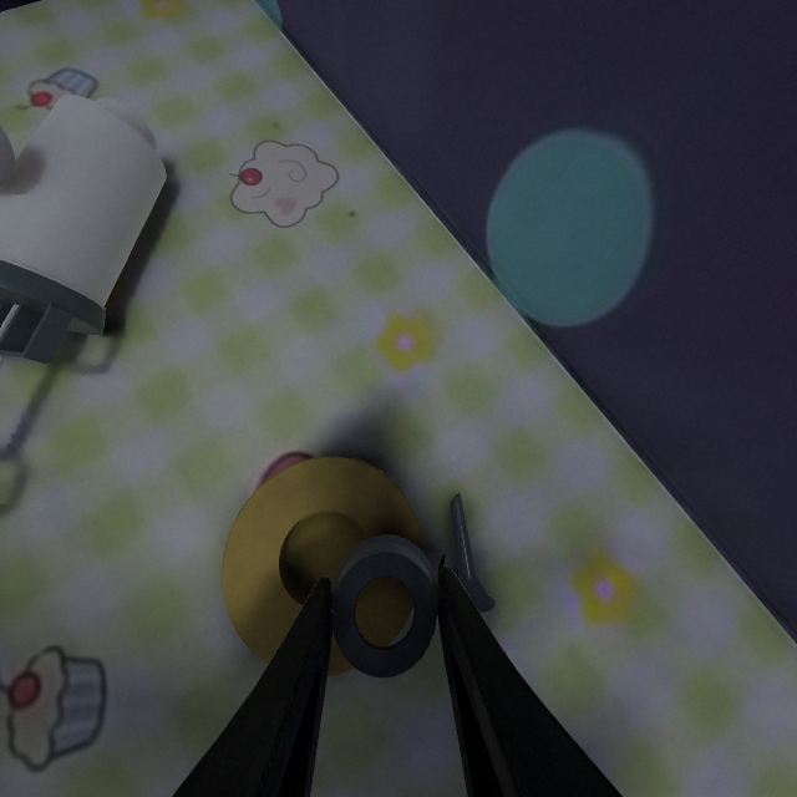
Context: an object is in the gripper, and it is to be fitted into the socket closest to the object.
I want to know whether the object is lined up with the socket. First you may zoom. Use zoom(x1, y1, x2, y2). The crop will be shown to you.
zoom(210, 430, 570, 790)
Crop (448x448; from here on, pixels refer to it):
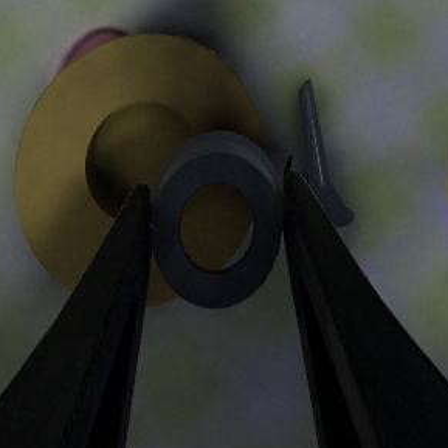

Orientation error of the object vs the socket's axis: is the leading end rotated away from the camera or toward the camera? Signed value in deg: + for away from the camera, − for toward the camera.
5

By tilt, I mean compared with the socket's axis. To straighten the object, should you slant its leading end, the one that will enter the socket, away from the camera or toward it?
toward

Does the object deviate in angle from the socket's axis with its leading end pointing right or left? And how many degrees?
Right, 2 degrees

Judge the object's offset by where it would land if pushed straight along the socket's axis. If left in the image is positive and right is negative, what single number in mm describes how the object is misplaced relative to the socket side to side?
-25.3 mm

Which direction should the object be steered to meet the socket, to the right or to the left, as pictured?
It should be steered to the left.
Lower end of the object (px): x=217, y=203
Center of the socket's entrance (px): x=142, y=160
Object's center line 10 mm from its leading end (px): x=217, y=217
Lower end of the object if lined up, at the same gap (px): x=126, y=186
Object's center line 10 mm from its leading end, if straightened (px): x=217, y=222
